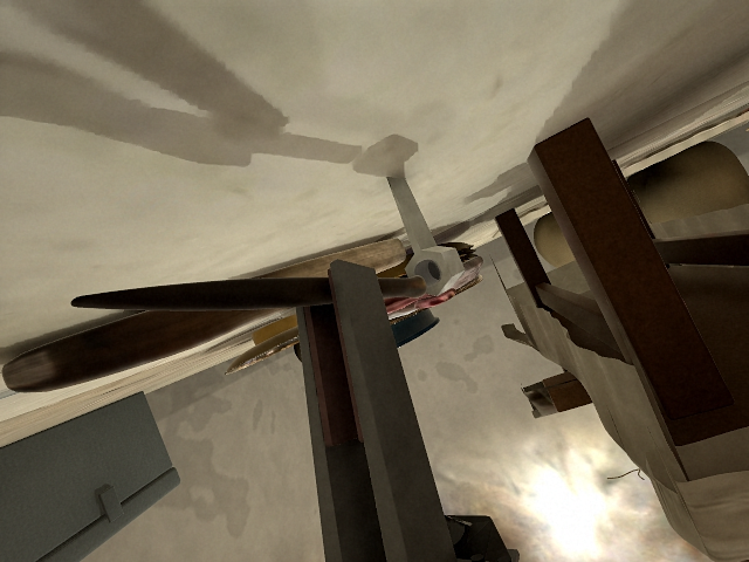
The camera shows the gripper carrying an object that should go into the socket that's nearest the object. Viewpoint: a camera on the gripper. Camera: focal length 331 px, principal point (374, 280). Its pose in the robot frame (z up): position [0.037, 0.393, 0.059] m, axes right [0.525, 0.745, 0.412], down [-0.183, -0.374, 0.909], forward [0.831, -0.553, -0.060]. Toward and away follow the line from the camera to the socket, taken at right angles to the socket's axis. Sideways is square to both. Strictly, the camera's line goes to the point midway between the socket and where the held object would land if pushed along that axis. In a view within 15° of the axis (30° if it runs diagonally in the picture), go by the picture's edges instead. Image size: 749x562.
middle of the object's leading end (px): (417, 286)
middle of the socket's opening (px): (427, 272)
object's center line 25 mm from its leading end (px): (390, 288)
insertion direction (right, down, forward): [0.53, -0.18, 0.83]
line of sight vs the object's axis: 29°
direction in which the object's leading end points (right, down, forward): [0.59, -0.01, 0.80]
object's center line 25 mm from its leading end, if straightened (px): (394, 298)
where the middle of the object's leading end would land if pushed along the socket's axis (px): (423, 284)
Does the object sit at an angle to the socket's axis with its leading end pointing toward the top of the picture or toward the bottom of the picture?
down
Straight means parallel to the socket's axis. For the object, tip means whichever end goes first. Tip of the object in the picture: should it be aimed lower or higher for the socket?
higher
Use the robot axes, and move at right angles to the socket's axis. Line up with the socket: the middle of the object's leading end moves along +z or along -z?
-z
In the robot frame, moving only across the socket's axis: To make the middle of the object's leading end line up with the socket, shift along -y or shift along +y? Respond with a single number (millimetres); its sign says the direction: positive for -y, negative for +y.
-4.4
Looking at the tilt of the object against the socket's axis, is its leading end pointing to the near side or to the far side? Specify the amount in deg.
0°
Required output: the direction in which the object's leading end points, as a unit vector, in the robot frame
[0.98, 0.00, 0.19]
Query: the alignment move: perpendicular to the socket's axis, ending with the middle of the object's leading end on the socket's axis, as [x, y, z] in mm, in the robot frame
[0.0, 4.4, -4.6]
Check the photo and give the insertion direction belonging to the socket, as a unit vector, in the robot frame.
[1.00, 0.00, 0.00]
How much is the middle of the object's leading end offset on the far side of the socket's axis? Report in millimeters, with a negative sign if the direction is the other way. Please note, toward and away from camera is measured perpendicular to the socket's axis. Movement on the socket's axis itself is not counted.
4.4
